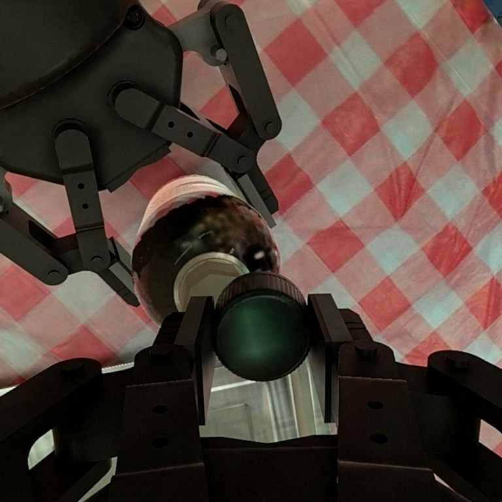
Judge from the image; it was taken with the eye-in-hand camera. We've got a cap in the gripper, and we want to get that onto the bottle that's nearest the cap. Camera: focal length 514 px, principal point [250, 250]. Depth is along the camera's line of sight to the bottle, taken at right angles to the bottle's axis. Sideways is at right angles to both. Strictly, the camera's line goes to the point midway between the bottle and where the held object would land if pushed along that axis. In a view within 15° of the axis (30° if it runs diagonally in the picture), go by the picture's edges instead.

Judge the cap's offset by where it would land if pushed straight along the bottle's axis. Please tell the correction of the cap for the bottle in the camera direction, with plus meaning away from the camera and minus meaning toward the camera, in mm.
-6.1 mm
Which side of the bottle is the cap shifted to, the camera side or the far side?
The far side, 6.1 mm.
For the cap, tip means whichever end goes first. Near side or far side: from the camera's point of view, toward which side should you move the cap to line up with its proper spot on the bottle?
Near side
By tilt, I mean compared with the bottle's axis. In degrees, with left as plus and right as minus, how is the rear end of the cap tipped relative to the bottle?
+10°
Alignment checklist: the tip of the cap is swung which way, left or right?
right
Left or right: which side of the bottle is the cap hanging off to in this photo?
right
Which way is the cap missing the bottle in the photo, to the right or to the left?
It's missing it to the right.
